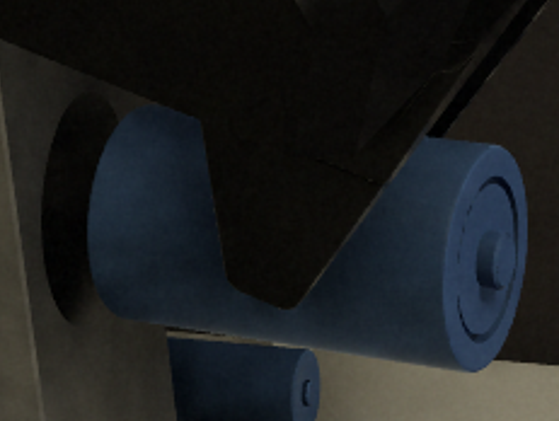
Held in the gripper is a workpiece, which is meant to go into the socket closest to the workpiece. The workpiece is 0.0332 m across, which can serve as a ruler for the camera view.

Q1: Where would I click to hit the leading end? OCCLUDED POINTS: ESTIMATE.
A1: (133, 210)

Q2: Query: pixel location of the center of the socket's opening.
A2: (86, 208)

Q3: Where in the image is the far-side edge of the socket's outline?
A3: (129, 211)

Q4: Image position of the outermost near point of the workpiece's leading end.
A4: (83, 207)

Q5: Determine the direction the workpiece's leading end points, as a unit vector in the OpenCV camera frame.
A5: [-0.84, -0.08, 0.53]

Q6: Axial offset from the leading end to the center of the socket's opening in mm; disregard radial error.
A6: 7.6 mm

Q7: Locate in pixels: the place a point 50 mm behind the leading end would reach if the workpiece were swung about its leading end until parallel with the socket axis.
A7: (449, 228)

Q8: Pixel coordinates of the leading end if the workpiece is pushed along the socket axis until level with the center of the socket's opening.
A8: (88, 208)

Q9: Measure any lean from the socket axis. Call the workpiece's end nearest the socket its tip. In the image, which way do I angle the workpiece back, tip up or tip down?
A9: Tip down

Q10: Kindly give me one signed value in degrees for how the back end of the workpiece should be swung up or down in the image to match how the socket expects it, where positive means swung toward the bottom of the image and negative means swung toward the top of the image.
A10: -4°

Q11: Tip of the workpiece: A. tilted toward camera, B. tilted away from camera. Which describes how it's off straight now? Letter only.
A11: B
